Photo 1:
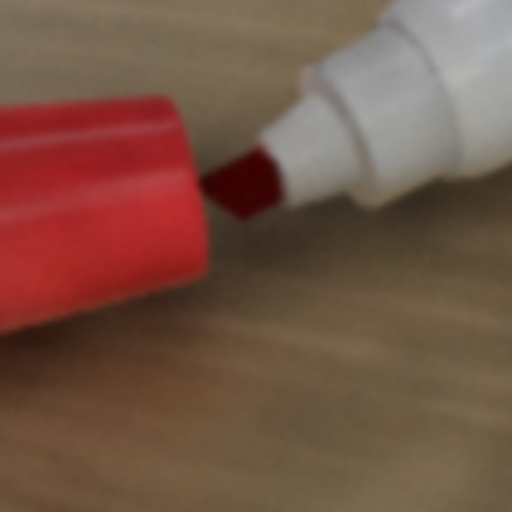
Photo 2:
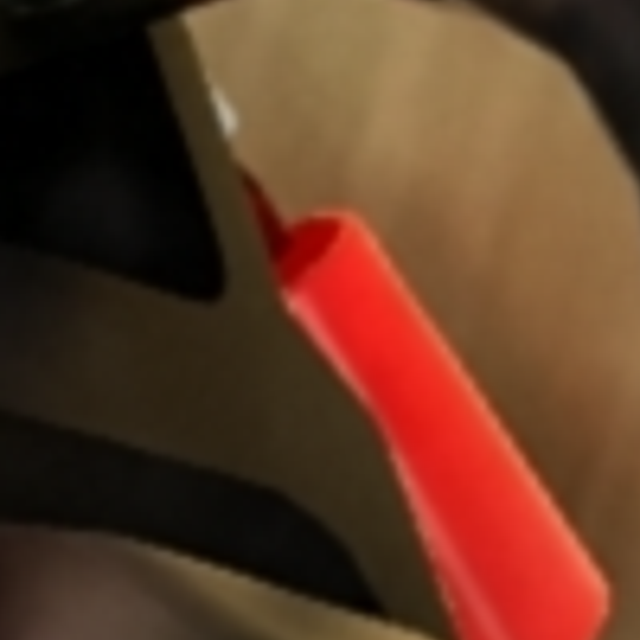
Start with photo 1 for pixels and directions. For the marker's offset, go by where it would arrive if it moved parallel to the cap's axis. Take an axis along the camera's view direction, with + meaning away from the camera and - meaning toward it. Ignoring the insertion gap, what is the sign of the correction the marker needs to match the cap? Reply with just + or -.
+
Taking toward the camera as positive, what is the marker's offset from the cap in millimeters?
3 mm
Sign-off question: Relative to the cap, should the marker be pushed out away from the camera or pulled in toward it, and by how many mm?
Out away from the camera, 3 mm
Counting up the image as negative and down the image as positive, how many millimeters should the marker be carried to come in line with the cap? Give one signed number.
-1 mm
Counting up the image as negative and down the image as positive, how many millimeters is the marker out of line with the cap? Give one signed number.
+1 mm
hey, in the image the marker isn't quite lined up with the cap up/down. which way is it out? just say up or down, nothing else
down
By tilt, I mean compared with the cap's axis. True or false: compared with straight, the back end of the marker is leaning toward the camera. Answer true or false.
false
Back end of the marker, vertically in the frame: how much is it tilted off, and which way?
16°, up
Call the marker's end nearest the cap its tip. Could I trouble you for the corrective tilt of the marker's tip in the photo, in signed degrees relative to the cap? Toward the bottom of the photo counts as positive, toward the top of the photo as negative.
-16°
